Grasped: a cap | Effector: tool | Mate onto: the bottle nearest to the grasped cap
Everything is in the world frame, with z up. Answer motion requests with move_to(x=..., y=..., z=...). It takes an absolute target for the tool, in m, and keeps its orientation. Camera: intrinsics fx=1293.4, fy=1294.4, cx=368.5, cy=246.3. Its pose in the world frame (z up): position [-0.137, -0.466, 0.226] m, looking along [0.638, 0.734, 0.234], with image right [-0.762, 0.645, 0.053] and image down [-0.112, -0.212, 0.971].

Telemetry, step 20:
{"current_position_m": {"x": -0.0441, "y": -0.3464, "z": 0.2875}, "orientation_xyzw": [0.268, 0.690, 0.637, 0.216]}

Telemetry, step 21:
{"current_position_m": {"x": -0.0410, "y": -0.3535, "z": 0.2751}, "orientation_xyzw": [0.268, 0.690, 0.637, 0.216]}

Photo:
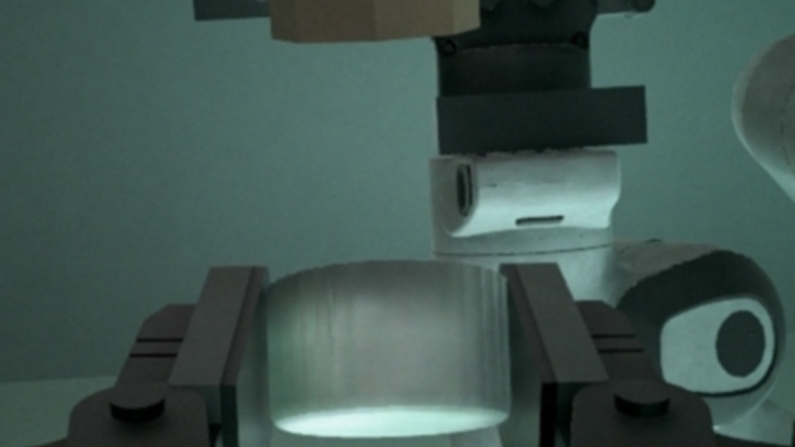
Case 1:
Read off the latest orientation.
[0.268, 0.690, 0.637, 0.216]

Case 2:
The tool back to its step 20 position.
move_to(x=-0.0441, y=-0.3464, z=0.2875)
